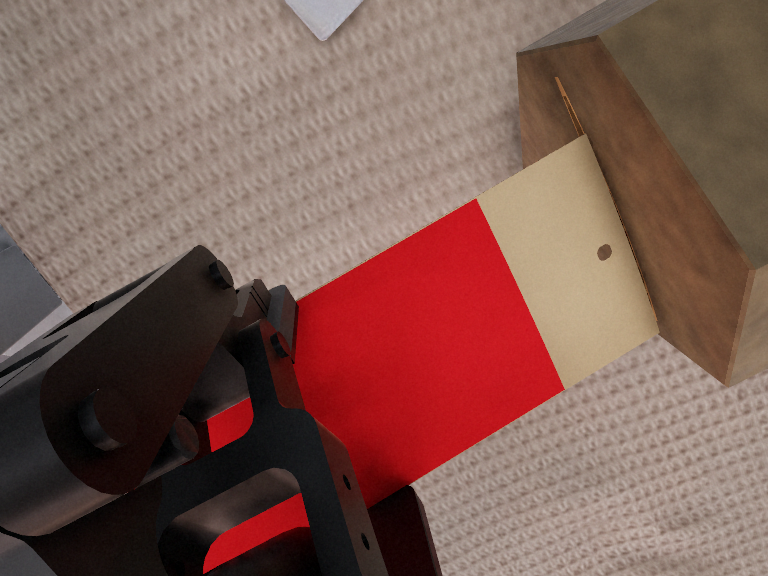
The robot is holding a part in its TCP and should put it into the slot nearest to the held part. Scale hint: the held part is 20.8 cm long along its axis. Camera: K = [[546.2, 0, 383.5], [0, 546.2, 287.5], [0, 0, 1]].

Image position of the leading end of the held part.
[627, 239]

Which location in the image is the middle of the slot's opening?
[613, 210]

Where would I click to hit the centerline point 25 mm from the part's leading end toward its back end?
[556, 281]

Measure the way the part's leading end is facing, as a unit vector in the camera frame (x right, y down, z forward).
[0.86, -0.50, 0.06]

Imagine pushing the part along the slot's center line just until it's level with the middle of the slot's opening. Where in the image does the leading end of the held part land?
[630, 237]

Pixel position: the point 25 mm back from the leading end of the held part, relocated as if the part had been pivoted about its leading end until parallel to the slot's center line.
[551, 280]

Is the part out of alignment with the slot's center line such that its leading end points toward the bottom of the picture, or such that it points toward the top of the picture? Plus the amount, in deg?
up, 2 degrees

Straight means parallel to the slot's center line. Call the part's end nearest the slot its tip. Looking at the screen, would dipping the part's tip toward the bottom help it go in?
Yes

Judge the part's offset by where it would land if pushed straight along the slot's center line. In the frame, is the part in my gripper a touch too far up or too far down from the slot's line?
down

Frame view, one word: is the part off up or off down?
down

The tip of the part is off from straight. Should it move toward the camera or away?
toward
